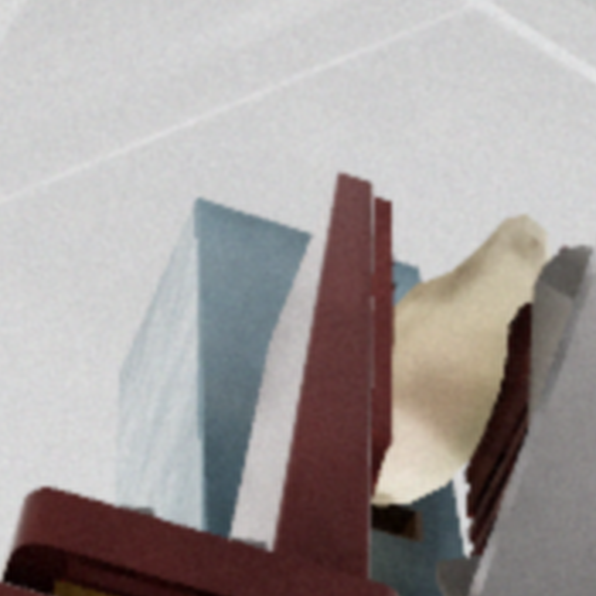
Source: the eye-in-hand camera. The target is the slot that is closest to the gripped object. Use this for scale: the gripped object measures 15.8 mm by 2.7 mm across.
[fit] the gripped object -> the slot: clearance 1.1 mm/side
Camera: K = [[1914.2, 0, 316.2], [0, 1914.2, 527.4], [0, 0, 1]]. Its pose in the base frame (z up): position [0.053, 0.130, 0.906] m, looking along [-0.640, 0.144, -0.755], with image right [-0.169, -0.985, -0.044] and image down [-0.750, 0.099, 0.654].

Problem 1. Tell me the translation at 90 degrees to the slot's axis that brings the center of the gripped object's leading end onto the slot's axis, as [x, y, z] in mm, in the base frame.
[1.1, 1.8, 1.0]
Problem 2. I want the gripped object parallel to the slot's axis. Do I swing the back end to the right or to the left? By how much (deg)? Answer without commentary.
Left, 1°
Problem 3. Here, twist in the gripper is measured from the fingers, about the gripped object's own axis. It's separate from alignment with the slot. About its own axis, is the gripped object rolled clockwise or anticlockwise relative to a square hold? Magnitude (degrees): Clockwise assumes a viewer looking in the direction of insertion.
Anticlockwise, 2°
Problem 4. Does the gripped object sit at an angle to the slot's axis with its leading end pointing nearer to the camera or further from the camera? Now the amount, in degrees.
Nearer, 8°
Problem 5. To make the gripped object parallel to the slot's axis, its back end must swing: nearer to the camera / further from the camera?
Nearer
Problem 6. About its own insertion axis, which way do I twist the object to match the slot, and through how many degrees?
Counterclockwise, through 5 degrees.
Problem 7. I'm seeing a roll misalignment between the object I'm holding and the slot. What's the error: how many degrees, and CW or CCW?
5° CW
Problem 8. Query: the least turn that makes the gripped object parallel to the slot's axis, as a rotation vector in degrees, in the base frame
[-4, -6, 4]
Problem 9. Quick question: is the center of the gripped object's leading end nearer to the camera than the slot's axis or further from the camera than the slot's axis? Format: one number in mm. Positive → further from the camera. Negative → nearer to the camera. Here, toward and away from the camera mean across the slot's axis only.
1.6
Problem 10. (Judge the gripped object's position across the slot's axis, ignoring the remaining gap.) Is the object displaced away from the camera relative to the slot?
Yes
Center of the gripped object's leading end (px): (365, 494)
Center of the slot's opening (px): (340, 504)
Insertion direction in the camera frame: [-0.39, 0.69, 0.62]
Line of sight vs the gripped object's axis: 62°
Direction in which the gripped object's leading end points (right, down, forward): [-0.45, 0.74, 0.50]
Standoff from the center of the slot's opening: 1.6 mm
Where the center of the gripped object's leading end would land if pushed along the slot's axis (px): (359, 505)
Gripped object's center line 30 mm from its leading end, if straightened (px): (490, 277)
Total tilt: 8°
